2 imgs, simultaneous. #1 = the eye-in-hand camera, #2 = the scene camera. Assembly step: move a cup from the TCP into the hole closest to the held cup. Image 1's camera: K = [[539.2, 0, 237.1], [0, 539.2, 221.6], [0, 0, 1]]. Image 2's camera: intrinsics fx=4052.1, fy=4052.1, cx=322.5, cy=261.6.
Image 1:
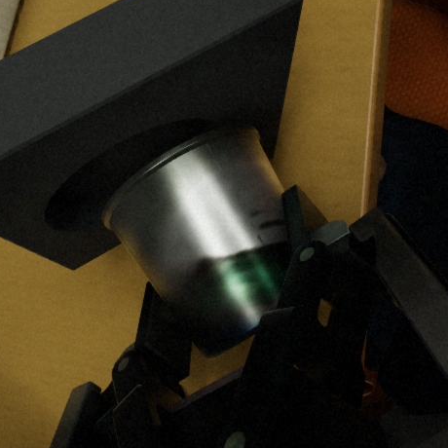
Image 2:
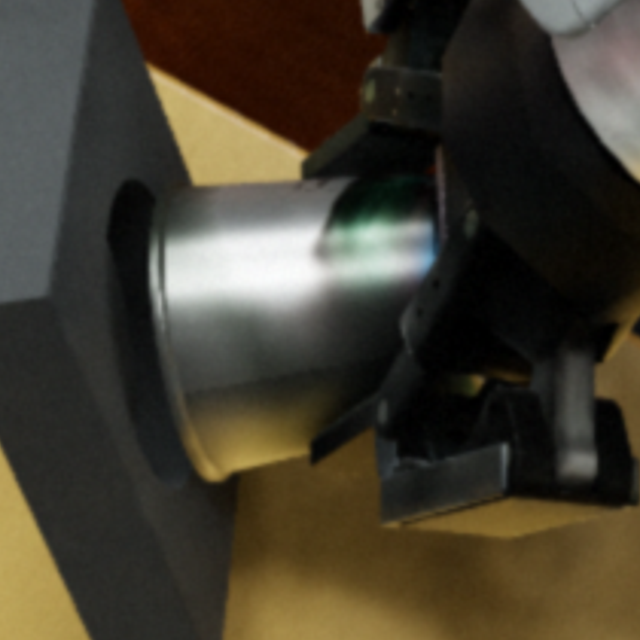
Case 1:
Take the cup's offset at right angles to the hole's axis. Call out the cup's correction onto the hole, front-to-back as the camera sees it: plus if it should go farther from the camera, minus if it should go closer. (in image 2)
-21.0 mm

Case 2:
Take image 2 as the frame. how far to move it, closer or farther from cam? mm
closer, 21.0 mm

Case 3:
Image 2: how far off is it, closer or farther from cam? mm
farther, 21.0 mm

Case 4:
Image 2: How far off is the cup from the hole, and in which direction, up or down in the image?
0.8 mm down

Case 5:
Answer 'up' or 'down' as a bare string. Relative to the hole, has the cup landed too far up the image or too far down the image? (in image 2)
down

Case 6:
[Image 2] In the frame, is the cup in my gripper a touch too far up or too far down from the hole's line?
down
